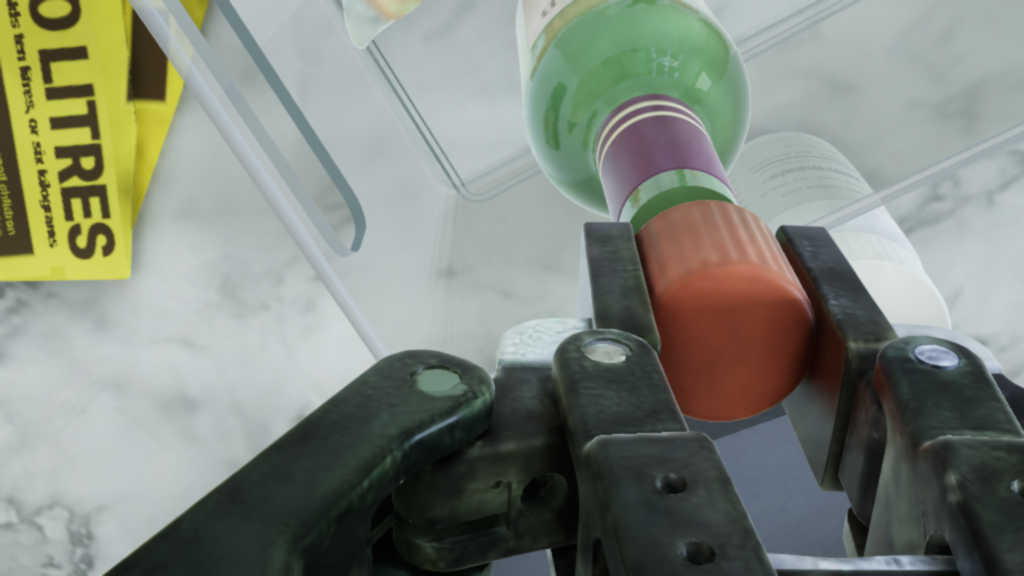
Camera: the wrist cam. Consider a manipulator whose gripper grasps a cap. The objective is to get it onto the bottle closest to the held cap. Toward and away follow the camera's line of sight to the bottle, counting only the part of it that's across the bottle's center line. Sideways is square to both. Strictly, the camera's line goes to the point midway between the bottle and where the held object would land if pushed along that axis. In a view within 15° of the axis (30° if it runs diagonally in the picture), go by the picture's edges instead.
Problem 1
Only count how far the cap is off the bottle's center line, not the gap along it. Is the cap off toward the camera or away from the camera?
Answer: toward the camera
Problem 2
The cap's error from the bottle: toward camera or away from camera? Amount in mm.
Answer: Toward camera, 4.2 mm.
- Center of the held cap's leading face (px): (700, 275)
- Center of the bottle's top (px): (685, 245)
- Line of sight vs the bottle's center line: 25°
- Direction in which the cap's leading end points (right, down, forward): [-0.01, -0.44, 0.90]
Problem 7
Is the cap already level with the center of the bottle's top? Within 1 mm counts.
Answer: No
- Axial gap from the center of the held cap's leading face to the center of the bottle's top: 20.4 mm
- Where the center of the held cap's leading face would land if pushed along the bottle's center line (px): (681, 221)
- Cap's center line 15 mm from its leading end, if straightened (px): (718, 323)
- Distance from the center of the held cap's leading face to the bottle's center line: 4.2 mm
